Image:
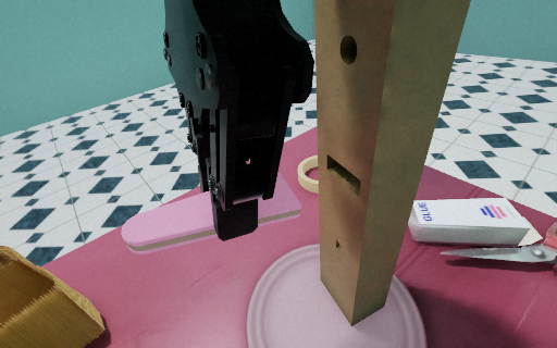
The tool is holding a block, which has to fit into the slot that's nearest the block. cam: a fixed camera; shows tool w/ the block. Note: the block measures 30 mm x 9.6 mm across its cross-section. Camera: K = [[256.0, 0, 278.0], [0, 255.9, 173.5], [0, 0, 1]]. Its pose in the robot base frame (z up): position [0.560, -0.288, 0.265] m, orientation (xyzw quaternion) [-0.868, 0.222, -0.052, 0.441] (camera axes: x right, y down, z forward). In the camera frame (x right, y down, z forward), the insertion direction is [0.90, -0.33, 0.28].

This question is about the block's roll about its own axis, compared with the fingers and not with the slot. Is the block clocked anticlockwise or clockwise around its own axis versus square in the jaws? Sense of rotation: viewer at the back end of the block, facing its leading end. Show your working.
Across its leading end, its midline runs from x=277, y=174 to x=301, y=211
Square in the fingers, that would run from x=276, y=179 to x=301, y=206
So it's rolled about 14° clockwise
So: Clockwise

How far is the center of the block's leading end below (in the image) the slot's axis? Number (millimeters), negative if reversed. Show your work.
Leading end at x=288, y=191, slot at x=342, y=174
Gap along the axis ≈ 35.9 mm
Pushed straight in, it lands at x=342, y=170
Its miss has a component of 3.8 px toward the top of the picture
Scale that way ≈ 1.69 px/mm
Offset = 3.8 / 1.69 = 2.2 mm
So: -2.2

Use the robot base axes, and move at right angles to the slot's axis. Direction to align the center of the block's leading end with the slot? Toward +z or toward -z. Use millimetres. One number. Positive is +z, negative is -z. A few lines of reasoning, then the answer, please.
Move toward the bottom of the picture ≈ 2.2 mm, along [-0.01, -0.70, -0.72]
Move away from the viewer ≈ 2.3 mm, along [0.01, 0.72, -0.70]
z: 2.2 × -0.72 + 2.3 × -0.7 = -3.2 mm
So: -3.2

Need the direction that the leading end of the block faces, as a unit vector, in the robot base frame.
[0.99, -0.01, -0.14]

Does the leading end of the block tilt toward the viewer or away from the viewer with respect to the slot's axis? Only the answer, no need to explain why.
Away

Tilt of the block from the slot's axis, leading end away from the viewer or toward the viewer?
Away

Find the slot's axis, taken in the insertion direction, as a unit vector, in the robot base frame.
[1.00, -0.01, 0.00]

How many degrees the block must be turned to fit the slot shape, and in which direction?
9° counterclockwise

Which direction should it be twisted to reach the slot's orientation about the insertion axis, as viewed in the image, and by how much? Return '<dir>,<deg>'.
counterclockwise,9

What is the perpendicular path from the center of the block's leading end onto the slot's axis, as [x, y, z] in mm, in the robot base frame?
[0.0, 0.1, -3.2]
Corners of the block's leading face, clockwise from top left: x=277, y=168, x=302, y=205, x=299, y=217, x=276, y=180
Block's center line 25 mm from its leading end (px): x=245, y=203
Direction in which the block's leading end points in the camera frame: [0.90, -0.22, 0.36]
